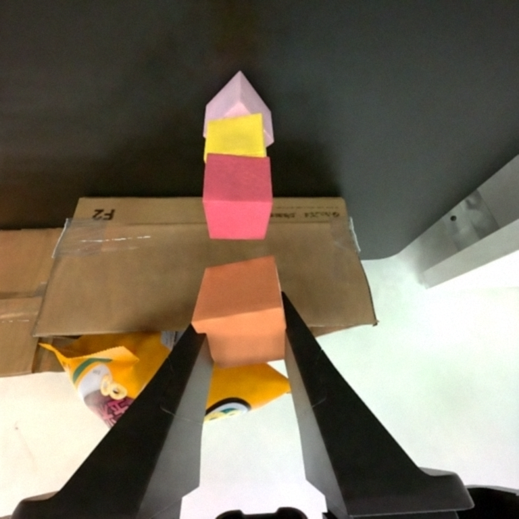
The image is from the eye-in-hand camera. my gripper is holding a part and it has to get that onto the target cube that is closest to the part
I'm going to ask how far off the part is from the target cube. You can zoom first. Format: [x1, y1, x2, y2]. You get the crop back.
[150, 140, 410, 400]
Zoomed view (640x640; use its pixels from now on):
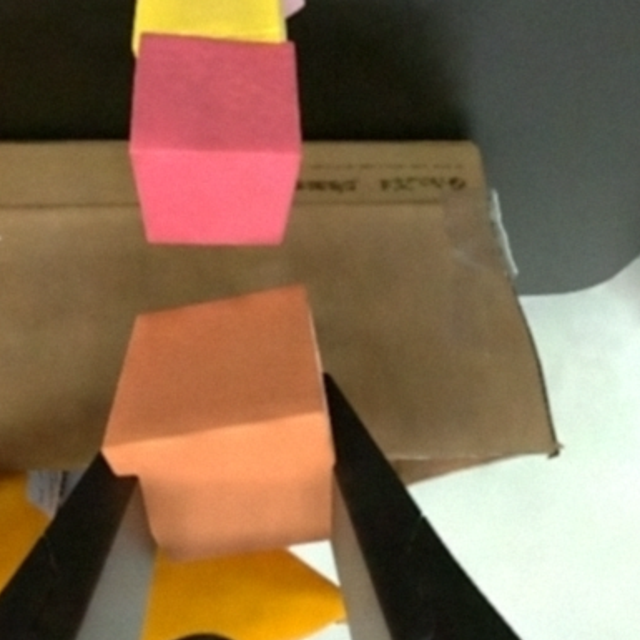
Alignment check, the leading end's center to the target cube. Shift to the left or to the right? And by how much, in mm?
left, 4.9 mm
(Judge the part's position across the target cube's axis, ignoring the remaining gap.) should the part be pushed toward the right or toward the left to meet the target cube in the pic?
toward the left
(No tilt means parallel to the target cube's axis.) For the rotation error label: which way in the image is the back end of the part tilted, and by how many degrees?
Left, 2°
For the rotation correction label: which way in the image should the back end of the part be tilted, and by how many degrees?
Right, 2°
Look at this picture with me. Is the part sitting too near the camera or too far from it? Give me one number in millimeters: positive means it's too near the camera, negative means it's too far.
-9.4 mm
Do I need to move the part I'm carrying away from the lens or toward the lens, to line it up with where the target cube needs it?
I need to move it toward the lens.
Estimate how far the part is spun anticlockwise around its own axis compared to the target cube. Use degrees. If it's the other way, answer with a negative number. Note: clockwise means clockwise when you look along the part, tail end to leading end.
16
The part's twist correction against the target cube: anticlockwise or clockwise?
The twist correction is clockwise.
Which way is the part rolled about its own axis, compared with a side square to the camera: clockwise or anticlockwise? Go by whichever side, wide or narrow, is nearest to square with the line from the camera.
anticlockwise
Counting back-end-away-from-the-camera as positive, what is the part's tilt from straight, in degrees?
-30 degrees
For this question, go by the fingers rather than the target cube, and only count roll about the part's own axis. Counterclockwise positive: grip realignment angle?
-10°
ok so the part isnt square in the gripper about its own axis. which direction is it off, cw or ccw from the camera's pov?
ccw
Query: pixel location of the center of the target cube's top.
[216, 205]
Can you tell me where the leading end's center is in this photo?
[238, 359]
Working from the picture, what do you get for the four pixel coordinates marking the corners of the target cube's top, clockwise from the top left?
[128, 150], [304, 157], [281, 246], [147, 244]
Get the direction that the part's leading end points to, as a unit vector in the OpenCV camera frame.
[-0.04, -0.58, 0.81]
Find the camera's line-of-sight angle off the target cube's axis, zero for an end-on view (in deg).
56°
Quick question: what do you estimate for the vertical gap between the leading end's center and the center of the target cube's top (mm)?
34.3 mm
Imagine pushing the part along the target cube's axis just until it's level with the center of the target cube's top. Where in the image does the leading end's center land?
[237, 227]
